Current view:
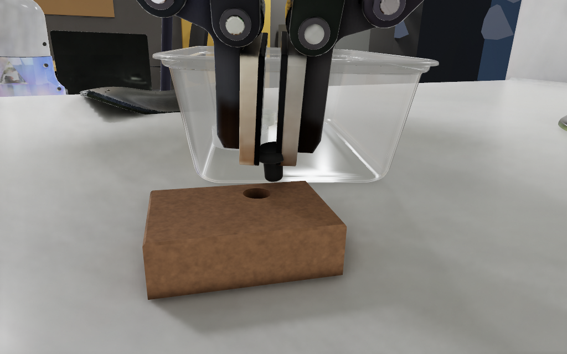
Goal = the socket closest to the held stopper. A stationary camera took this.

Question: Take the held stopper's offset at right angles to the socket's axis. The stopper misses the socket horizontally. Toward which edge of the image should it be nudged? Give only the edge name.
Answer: left

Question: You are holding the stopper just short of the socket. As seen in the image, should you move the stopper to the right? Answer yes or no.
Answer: No

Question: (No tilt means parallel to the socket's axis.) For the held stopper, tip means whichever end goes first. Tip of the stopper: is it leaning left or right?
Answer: Right.

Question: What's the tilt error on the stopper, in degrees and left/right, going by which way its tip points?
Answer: 4° right

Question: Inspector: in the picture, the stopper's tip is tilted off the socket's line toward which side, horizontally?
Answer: Right

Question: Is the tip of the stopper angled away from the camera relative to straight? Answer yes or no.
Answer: yes

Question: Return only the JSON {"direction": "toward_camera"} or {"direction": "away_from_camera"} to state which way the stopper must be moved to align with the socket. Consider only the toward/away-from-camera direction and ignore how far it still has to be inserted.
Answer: {"direction": "toward_camera"}

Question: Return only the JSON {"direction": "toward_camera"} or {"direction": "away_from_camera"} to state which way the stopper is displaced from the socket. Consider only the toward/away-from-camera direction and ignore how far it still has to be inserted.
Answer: {"direction": "away_from_camera"}
